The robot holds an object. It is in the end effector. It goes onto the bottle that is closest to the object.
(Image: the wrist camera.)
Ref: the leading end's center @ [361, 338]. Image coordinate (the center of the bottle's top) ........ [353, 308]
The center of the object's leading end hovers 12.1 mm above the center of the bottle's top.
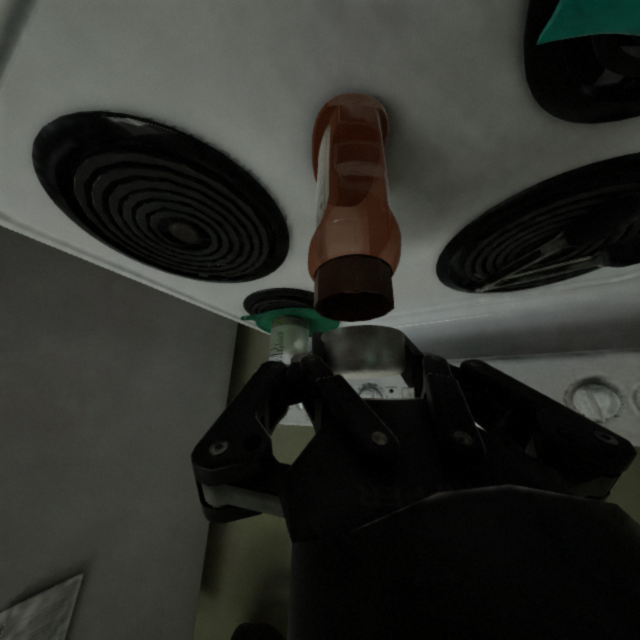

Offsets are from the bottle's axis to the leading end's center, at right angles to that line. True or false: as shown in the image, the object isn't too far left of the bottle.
True
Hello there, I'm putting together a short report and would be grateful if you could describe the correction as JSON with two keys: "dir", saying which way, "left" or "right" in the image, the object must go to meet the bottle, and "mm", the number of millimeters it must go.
{"dir": "left", "mm": 4}
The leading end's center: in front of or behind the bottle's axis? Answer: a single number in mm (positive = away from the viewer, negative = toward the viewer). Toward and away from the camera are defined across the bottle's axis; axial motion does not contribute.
22
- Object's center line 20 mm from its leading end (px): [362, 368]
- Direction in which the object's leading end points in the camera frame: [0.01, -0.94, 0.35]
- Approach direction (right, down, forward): [0.02, -0.94, 0.35]
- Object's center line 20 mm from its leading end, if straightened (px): [362, 368]
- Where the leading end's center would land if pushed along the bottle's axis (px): [360, 320]
